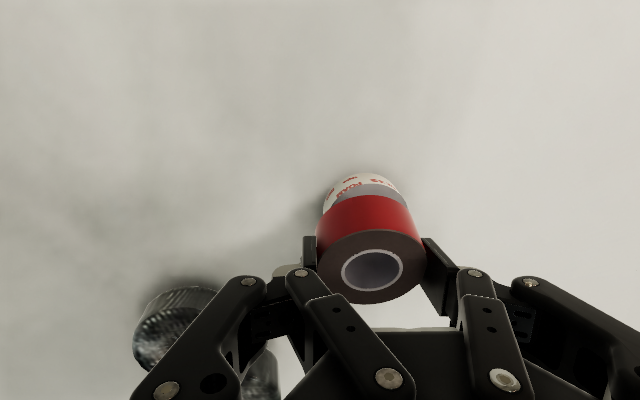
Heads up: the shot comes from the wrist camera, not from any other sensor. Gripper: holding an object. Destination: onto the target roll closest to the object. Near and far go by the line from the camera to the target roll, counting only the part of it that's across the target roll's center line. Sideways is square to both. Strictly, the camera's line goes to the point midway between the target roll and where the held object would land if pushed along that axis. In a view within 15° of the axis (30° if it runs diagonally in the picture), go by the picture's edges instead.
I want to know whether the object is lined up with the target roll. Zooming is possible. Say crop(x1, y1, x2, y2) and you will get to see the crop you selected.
crop(260, 110, 450, 300)
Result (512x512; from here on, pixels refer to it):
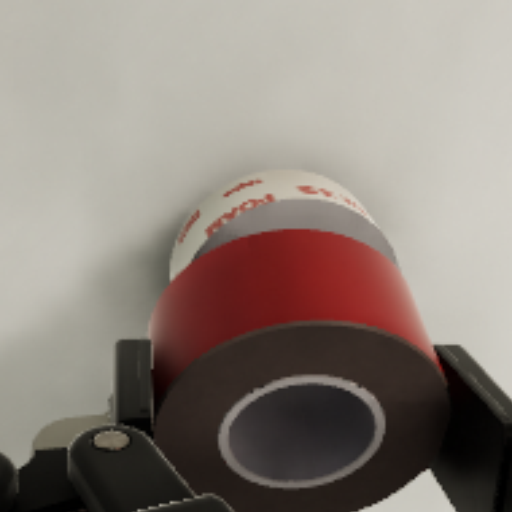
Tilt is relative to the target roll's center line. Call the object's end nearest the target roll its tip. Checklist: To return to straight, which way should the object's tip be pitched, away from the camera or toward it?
The tip should be pitched 10.0° away from the camera.
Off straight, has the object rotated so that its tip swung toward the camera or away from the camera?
Toward the camera
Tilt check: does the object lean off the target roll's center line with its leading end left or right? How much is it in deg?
right, 7.6°
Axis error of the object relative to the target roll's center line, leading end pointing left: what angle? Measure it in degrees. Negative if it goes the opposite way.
-7.6
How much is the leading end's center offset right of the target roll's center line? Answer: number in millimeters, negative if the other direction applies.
-4.0
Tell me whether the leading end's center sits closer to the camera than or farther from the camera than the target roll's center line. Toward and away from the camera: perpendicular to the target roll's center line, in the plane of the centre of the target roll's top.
farther
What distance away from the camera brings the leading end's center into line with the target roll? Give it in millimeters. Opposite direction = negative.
-2.4
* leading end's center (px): (282, 335)
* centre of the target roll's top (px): (290, 303)
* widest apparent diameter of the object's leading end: 270 px
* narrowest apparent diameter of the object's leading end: 194 px
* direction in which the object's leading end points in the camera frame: [-0.04, -0.60, 0.80]
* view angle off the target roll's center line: 31.7°
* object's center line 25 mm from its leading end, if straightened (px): (312, 410)
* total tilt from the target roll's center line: 12.5°
